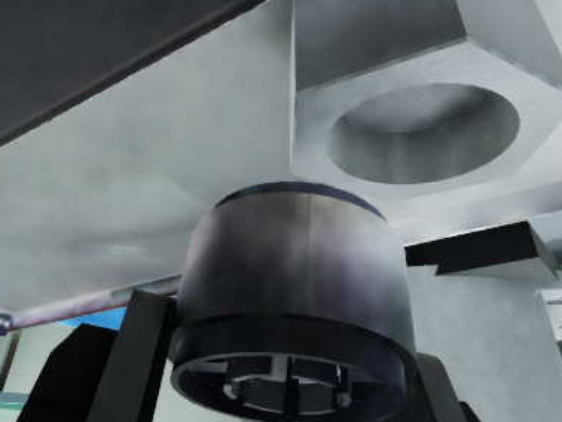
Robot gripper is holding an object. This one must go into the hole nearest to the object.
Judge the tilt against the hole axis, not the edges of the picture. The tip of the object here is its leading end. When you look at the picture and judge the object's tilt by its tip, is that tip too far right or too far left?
The tip is too far right.
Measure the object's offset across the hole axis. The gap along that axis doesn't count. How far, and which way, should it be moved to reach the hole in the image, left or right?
24 mm right
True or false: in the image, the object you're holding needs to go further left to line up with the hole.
False
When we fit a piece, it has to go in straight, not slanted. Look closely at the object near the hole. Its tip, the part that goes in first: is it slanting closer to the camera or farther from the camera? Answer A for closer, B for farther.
B
